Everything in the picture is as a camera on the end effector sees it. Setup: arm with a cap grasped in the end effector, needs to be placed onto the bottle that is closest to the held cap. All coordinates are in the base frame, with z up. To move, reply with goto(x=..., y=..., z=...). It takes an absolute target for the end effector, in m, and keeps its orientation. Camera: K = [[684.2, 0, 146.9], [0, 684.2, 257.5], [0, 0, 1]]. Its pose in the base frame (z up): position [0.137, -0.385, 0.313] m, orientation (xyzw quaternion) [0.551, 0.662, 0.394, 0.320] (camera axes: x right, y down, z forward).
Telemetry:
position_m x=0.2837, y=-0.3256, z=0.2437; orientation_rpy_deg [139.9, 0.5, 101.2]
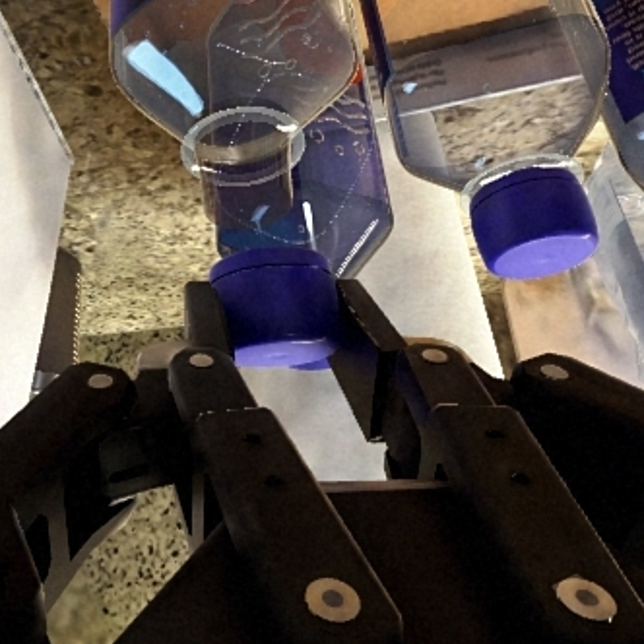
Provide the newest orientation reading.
[139.9, 0.5, 101.2]
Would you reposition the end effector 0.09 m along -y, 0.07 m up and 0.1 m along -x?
goto(x=0.1837, y=-0.4156, z=0.3137)
